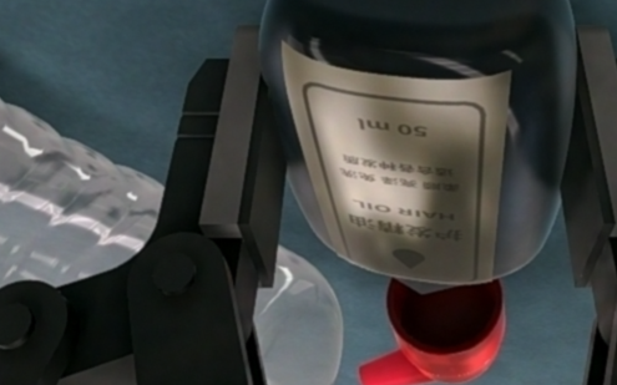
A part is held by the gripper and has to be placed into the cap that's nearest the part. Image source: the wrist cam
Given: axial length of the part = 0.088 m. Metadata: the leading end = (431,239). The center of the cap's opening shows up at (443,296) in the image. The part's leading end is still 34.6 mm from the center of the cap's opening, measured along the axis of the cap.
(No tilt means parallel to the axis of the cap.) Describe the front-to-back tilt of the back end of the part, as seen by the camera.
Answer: Leaning toward the camera

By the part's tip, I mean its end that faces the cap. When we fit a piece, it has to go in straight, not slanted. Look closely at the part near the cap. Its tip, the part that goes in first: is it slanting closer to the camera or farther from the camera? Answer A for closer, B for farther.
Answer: B

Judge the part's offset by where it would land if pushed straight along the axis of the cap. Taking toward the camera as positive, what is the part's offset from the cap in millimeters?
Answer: 1.6 mm

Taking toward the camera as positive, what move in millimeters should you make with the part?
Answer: -1.6 mm

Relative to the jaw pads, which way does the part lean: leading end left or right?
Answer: Right

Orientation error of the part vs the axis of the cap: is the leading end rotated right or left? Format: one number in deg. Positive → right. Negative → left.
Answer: -4

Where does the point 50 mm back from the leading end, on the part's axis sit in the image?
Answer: (422,123)

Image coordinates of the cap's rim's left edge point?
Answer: (393,307)

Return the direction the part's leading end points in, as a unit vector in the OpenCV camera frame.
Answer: [0.05, 0.60, 0.80]

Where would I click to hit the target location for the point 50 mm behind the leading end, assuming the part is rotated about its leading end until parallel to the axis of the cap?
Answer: (401,107)

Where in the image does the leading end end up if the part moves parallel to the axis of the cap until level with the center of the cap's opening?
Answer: (445,301)
